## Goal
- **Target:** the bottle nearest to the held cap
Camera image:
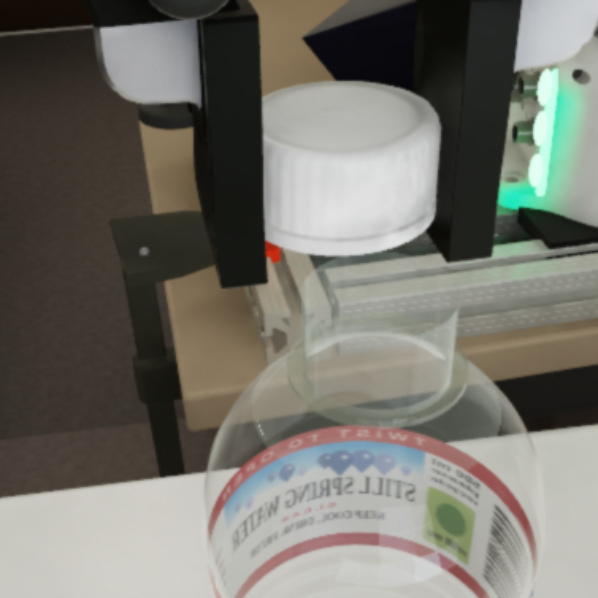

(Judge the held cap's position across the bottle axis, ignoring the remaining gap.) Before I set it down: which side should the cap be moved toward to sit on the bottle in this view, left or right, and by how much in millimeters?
Right, 6.5 millimeters
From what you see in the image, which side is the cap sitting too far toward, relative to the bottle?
The left
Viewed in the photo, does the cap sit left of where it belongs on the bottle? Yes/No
Yes
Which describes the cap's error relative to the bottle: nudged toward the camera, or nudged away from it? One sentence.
It's nudged away from the camera.
